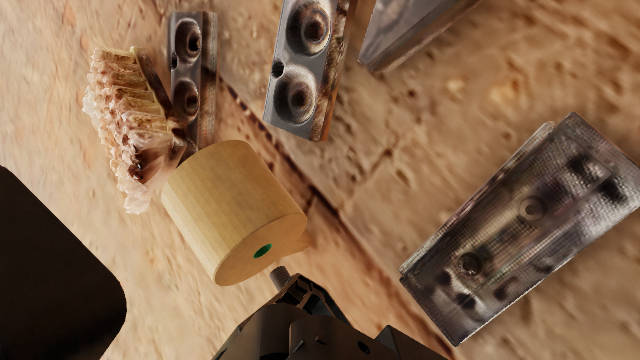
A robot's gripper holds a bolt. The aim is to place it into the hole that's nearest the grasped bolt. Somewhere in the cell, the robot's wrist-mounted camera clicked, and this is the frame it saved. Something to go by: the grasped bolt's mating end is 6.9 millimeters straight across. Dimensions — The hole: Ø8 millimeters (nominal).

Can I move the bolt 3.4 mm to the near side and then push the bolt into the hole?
No. Swing the bolt's back end 4.9° right, pivoting on its leading end. Then make that move, and push it straight in.
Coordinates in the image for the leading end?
(276, 270)
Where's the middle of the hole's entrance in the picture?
(262, 251)
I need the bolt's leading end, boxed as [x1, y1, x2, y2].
[268, 264, 284, 275]
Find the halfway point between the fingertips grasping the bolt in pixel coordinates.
(293, 302)
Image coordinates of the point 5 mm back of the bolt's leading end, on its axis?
(283, 281)
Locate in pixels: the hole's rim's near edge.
(260, 248)
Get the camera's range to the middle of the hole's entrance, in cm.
18.1 cm
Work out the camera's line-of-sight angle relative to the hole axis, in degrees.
71.3°
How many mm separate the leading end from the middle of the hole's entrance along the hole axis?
8.1 mm
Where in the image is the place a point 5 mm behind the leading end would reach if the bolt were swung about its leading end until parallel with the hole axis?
(284, 280)
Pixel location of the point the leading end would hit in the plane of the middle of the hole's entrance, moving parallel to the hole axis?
(264, 253)
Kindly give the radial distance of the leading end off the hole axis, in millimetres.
3.4 mm
